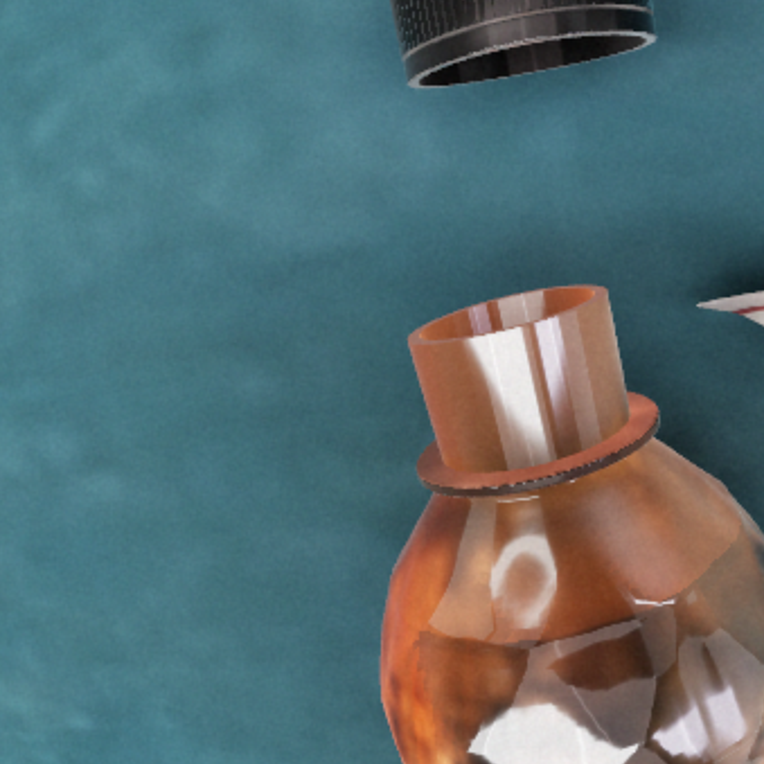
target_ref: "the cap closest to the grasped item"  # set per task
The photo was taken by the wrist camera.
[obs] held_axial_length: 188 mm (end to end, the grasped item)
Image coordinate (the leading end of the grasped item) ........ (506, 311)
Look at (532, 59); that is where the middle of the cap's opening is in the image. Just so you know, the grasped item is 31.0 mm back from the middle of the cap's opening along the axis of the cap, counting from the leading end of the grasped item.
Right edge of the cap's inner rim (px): (646, 42)
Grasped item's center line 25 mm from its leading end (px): (549, 489)
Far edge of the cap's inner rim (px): (530, 72)
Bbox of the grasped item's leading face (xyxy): [407, 284, 607, 344]
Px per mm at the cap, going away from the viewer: 1.1
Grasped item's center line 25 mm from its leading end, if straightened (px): (546, 489)
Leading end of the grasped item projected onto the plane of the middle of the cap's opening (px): (454, 70)
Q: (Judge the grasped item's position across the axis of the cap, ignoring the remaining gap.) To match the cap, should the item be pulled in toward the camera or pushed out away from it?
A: Pushed out
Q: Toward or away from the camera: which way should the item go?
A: Away from the camera
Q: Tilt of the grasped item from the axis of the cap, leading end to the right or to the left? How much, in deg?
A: 0.9 degrees left
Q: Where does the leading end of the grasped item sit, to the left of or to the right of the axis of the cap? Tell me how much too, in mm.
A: 9 mm left
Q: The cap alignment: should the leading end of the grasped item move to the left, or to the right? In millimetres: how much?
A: 9 mm right
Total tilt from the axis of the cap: 0.9 degrees
